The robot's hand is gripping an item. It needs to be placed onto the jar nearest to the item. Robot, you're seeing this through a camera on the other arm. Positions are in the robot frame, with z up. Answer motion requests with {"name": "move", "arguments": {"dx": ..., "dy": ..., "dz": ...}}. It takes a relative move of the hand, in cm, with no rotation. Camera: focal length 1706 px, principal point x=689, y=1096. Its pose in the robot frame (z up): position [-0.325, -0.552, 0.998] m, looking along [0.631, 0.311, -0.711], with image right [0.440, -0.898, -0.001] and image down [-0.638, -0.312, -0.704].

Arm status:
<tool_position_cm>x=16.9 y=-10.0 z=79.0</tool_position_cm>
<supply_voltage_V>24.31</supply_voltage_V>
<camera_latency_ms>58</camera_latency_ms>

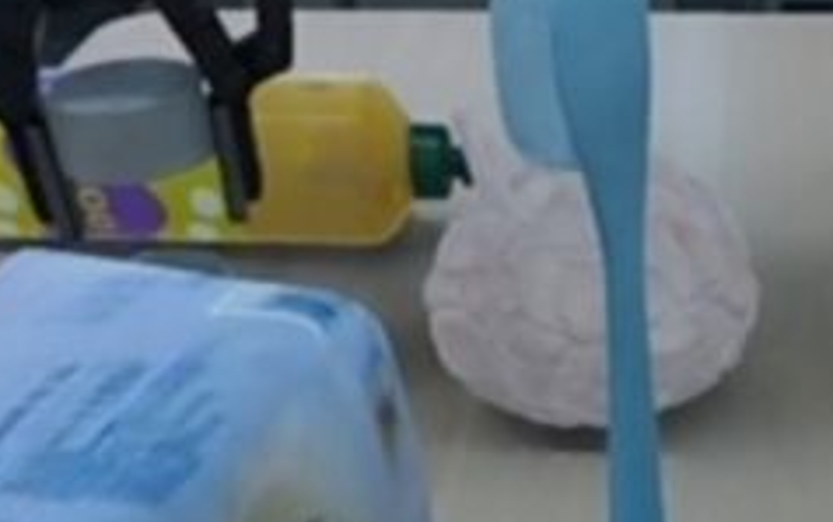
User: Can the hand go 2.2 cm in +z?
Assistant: {"name": "move", "arguments": {"dx": 0.0, "dy": 0.0, "dz": 2.2}}
